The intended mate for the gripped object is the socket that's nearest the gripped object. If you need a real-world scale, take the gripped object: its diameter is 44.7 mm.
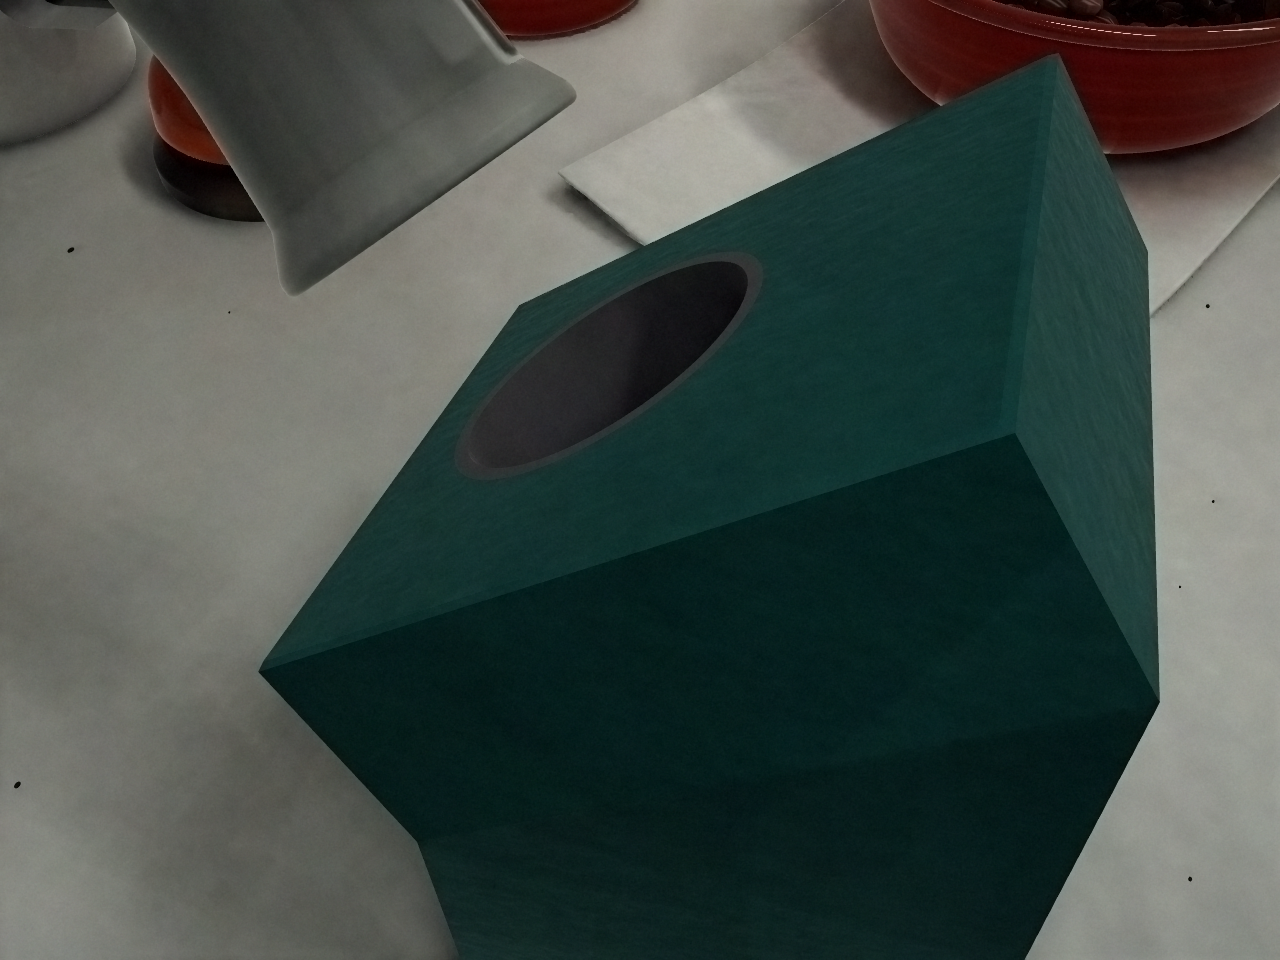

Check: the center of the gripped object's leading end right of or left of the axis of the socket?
Left
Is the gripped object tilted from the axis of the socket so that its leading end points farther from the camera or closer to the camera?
Closer
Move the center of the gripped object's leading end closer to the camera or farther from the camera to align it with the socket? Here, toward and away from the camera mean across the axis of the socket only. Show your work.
Leading end at x=435, y=199, socket at x=603, y=360
Gap along the axis ≈ 31.2 mm
Pushed straight in, it lands at x=569, y=389
Its miss has a component of 4.7 px closer to the camera
Scale that way ≈ 2.27 px/mm
Offset = 4.7 / 2.27 = 2.1 mm
Answer: Farther
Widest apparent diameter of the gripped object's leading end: 350 px
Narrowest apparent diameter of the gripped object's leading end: 2 px
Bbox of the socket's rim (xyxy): [468, 261, 747, 468]
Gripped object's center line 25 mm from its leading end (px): x=314, y=26
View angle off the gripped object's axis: 90 deg
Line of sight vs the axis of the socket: 72 deg
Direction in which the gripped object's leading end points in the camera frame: [0.55, 0.79, 0.27]
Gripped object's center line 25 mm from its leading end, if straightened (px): x=313, y=25
